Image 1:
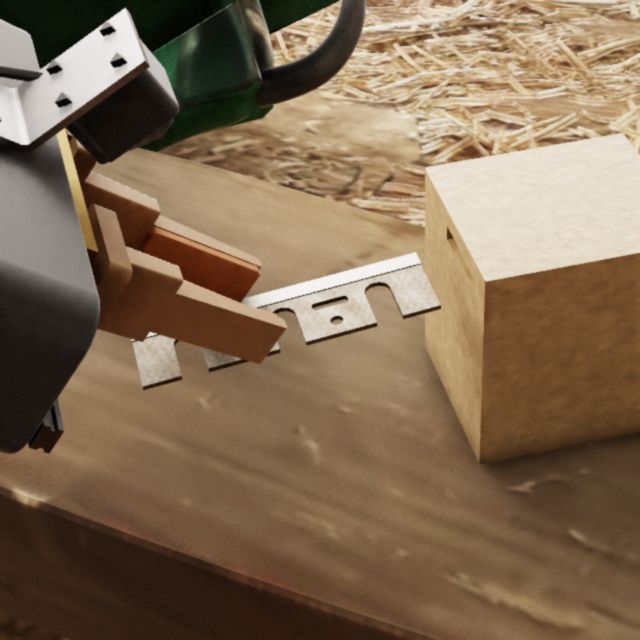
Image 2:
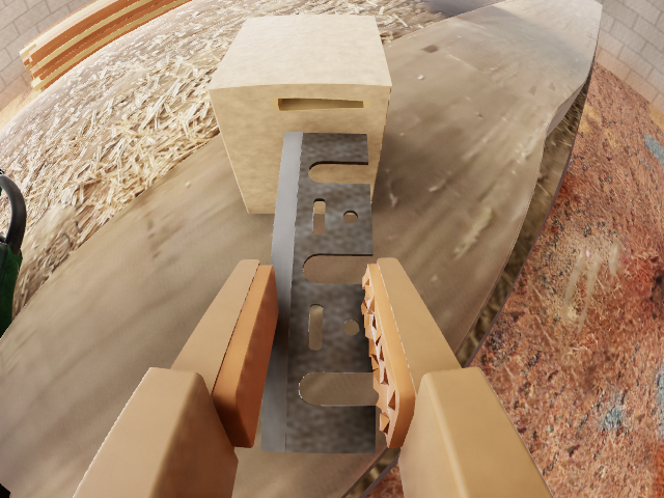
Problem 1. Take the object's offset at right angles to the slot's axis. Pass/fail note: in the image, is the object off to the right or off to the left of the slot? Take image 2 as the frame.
Off to the right

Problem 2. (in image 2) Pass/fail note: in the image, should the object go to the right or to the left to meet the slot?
To the left

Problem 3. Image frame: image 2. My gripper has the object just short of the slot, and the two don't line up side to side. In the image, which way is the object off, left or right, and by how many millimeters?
Right, 1.9 mm

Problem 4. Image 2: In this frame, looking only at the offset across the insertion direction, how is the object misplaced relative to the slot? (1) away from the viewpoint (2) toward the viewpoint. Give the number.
1

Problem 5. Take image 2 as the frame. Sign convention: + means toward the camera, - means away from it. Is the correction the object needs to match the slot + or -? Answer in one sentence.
The correction is +.

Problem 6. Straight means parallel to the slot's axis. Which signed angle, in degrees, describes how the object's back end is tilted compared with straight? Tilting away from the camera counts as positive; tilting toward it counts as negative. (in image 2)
+5.8°

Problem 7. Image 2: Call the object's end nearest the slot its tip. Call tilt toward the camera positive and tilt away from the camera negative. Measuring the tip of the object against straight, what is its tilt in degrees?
+5.8°
